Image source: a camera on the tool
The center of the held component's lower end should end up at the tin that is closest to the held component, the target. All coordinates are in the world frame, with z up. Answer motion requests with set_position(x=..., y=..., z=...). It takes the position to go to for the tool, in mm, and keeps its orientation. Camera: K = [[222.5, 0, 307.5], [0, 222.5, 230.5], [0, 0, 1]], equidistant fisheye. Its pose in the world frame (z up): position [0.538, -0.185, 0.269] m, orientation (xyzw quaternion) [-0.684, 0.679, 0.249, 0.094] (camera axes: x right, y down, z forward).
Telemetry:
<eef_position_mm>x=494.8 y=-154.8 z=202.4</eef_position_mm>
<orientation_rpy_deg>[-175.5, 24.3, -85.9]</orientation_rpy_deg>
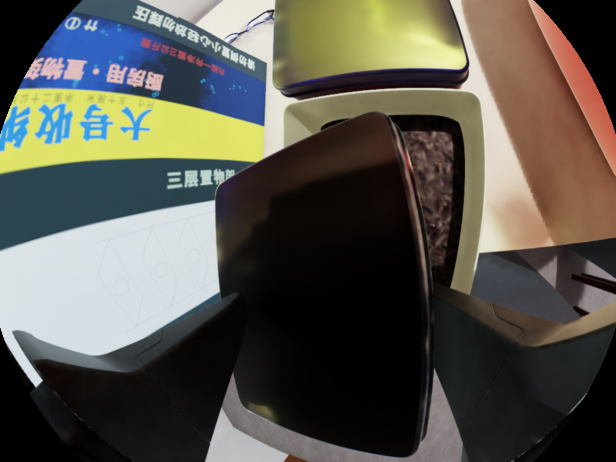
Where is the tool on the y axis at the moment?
-154.8
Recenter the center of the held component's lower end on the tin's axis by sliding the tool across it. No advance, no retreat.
set_position(x=519.2, y=-175.5, z=202.4)
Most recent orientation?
[-175.5, 24.3, -85.9]
